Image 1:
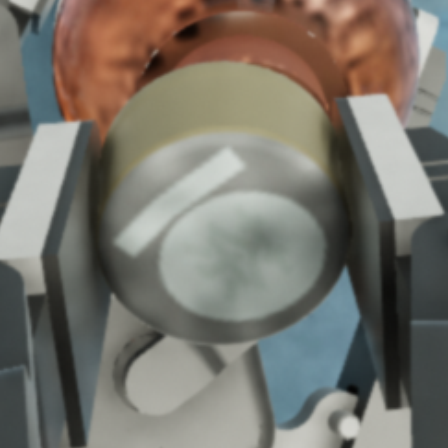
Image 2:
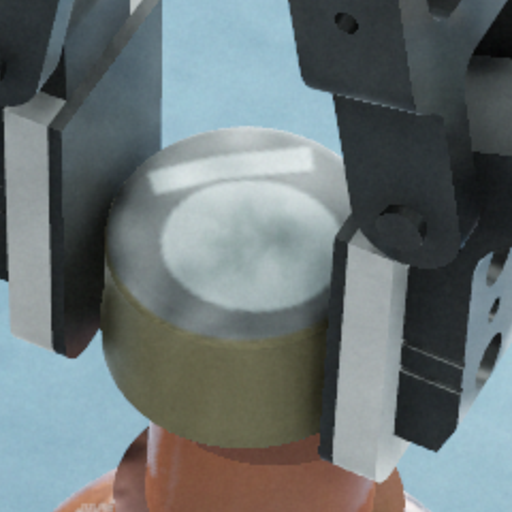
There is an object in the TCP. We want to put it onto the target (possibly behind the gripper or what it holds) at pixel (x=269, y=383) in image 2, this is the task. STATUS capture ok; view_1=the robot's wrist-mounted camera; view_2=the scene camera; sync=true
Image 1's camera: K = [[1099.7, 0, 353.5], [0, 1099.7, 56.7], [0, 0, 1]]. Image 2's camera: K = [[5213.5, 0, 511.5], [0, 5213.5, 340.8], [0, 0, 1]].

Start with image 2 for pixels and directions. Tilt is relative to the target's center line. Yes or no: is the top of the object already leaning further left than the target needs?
yes

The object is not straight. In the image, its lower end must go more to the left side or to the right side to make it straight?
left

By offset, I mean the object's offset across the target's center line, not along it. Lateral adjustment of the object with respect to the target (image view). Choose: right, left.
Right

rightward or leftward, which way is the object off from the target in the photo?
leftward

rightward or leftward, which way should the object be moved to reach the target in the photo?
rightward

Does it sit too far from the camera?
Yes.

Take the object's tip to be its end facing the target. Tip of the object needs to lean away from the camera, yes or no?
No

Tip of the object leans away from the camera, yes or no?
Yes
